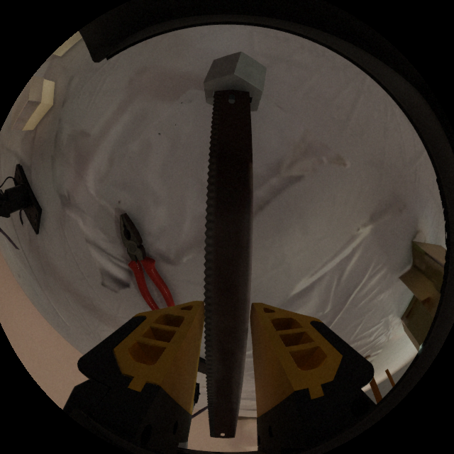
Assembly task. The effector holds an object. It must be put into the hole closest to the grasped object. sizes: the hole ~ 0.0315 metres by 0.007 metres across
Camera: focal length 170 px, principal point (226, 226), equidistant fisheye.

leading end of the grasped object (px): (232, 90)
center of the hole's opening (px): (232, 96)
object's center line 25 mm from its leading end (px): (231, 112)
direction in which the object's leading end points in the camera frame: [0.03, -1.00, 0.07]
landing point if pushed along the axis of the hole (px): (232, 88)
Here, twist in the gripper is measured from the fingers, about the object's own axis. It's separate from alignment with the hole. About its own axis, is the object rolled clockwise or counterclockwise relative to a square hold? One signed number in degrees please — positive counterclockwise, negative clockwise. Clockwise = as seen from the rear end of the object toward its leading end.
0.5
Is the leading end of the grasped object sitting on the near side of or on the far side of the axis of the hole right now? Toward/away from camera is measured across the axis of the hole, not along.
near side
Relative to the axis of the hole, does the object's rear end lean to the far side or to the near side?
near side
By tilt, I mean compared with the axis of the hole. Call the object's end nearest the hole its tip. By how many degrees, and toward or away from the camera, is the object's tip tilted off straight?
5.3 degrees, away from the camera.
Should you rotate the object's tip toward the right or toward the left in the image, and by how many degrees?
Toward the right, 8.7°
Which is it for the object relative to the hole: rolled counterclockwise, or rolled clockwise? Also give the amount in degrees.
2.5° counterclockwise
